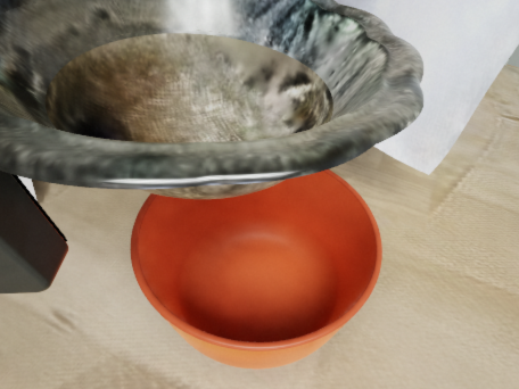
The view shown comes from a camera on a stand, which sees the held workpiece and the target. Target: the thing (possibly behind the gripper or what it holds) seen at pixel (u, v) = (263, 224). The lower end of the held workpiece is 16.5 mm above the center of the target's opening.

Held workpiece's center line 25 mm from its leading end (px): (199, 41)
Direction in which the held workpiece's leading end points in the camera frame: [-0.12, 0.58, 0.81]
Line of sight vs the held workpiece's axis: 55°
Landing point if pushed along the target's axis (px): (219, 192)
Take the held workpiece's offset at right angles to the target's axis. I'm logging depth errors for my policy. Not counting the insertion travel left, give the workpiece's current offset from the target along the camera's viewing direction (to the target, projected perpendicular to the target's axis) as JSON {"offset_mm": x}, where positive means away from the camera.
{"offset_mm": 13.9}
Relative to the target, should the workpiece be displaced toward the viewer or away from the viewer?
Toward the viewer
